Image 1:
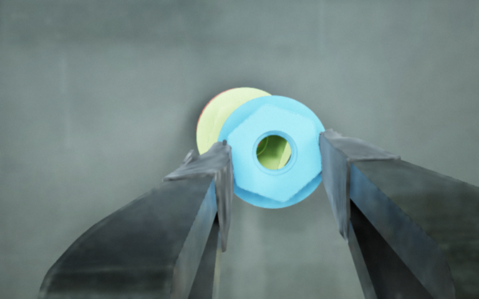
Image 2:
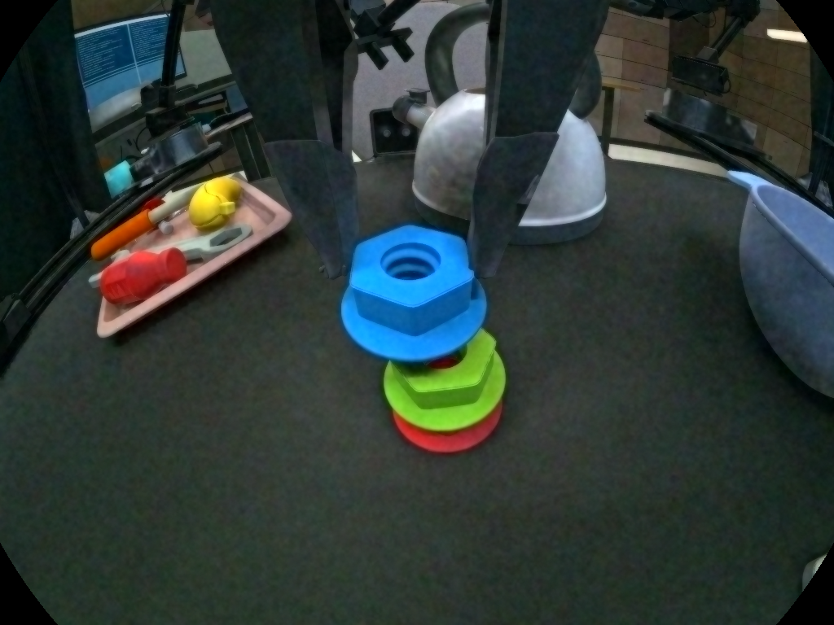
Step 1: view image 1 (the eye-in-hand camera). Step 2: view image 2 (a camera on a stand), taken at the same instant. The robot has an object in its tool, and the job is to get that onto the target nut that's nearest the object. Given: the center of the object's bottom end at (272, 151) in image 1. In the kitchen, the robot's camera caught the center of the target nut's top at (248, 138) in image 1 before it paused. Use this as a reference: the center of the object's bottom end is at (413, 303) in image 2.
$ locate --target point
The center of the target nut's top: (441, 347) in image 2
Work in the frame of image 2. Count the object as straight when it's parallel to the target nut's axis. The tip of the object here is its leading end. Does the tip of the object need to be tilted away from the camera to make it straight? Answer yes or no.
no
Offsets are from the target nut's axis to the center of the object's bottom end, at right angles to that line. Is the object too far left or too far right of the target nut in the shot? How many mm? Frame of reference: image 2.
Left, 5.4 mm
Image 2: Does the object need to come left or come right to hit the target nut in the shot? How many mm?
Right, 5.4 mm
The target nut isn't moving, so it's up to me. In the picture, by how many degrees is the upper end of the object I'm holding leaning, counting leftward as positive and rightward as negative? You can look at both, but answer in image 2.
-4°
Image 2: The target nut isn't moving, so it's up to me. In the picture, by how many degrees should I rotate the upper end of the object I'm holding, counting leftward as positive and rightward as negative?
4°
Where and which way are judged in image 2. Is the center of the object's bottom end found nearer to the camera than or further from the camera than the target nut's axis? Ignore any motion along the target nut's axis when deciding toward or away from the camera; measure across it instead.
further
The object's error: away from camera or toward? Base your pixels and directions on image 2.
Away from the camera.
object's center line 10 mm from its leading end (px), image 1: (274, 152)
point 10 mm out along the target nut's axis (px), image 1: (251, 139)
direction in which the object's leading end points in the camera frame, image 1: [0.01, -0.02, 1.00]
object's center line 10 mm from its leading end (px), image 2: (411, 270)
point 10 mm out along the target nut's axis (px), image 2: (439, 319)
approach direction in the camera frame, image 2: [0.11, 0.72, 0.69]
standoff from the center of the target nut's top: 11.6 mm
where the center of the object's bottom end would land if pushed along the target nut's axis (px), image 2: (418, 336)
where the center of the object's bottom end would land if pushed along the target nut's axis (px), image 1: (267, 149)
